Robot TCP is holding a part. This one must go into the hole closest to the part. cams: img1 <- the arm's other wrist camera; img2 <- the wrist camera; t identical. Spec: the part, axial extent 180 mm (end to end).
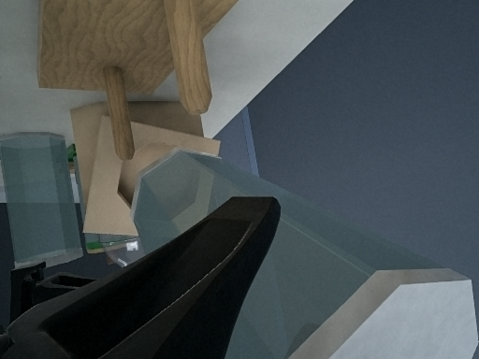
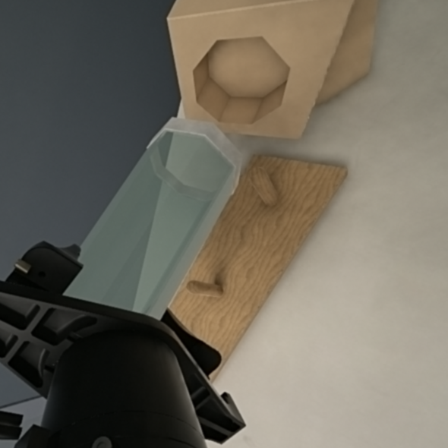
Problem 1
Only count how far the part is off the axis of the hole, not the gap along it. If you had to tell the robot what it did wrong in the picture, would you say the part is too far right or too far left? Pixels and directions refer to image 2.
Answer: I'd say it's too far left.
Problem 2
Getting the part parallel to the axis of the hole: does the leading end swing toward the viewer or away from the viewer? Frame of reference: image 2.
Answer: Toward
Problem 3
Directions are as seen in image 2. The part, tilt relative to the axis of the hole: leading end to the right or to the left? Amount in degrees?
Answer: 6° right
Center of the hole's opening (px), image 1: [161, 181]
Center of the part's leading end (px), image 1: [185, 199]
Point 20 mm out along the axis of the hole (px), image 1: [164, 184]
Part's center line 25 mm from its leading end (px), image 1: [195, 210]
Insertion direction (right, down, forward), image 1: [-0.42, -0.13, 0.90]
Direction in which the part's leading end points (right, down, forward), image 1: [-0.45, -0.25, 0.86]
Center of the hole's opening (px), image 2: [236, 87]
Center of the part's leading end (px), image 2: [195, 160]
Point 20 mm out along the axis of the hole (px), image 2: [227, 106]
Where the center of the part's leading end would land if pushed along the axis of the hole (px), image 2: [230, 85]
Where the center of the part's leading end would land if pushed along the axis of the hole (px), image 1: [165, 184]
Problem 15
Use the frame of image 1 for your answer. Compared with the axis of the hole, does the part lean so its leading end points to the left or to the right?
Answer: Left
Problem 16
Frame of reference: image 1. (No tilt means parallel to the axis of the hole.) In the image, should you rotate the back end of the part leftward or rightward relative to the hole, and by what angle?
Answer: Leftward, 2°
